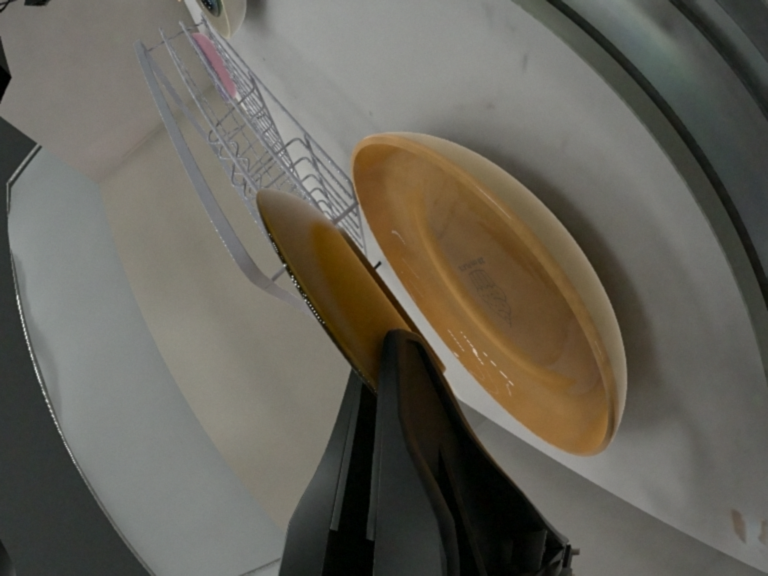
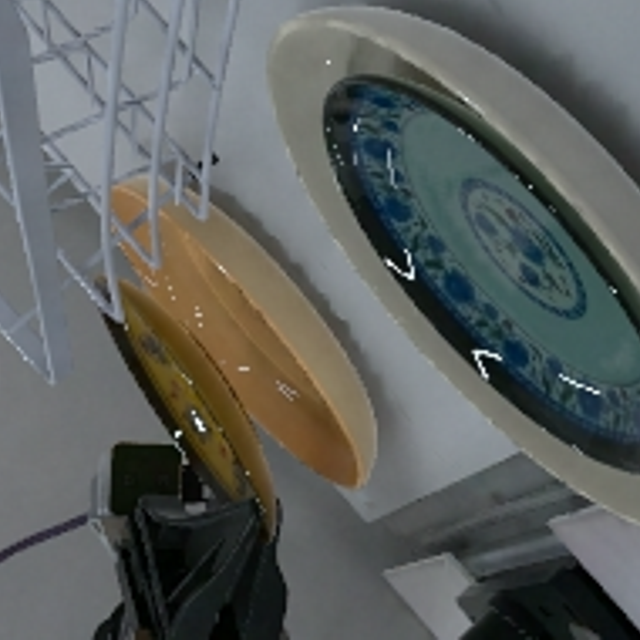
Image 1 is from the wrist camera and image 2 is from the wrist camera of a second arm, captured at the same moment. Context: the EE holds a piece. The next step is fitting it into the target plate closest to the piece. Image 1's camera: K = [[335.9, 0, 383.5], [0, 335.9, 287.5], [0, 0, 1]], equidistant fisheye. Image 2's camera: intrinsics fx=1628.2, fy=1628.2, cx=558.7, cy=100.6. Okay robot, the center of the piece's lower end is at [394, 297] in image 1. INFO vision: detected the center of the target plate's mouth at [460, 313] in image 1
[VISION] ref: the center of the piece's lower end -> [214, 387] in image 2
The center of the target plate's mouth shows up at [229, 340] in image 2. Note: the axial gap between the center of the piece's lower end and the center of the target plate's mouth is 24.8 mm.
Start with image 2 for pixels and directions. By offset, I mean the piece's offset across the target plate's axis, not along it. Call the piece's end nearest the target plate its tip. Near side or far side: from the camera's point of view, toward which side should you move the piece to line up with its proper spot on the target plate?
Far side
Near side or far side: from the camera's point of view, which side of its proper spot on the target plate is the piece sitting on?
Near side
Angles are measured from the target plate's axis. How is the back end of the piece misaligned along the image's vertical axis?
Tilted up
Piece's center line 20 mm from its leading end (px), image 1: [360, 322]
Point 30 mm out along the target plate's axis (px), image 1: [414, 348]
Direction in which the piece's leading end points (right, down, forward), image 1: [0.81, -0.59, 0.00]
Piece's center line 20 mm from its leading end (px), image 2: [178, 411]
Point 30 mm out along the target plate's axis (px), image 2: [182, 380]
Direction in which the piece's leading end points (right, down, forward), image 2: [0.76, -0.49, 0.42]
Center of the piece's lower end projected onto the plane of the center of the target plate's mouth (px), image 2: [254, 353]
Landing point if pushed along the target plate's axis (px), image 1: [435, 267]
